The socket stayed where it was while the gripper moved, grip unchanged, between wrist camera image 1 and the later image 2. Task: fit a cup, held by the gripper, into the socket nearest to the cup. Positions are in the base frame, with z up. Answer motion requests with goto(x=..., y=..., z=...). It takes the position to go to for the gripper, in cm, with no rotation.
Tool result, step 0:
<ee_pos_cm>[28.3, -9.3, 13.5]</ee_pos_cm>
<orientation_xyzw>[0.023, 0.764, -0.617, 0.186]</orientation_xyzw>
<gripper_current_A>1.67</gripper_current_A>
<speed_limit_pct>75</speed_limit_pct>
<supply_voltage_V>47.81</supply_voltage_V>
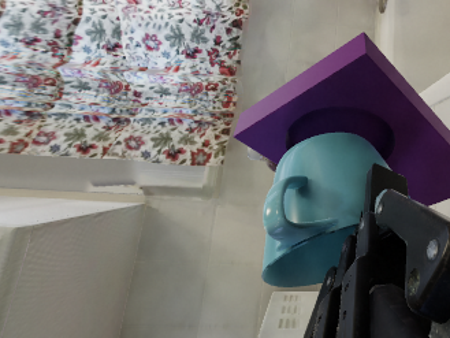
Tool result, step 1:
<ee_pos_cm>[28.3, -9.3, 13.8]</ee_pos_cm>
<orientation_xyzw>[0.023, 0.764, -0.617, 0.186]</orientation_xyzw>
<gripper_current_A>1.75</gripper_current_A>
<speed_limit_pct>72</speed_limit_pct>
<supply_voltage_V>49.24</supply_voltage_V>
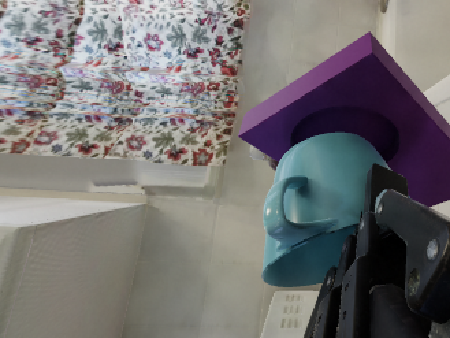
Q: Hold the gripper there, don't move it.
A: goto(x=28.3, y=-9.3, z=13.8)
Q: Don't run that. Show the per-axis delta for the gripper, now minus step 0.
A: [0.0, 0.0, 0.3]
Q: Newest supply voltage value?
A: 49.24 V
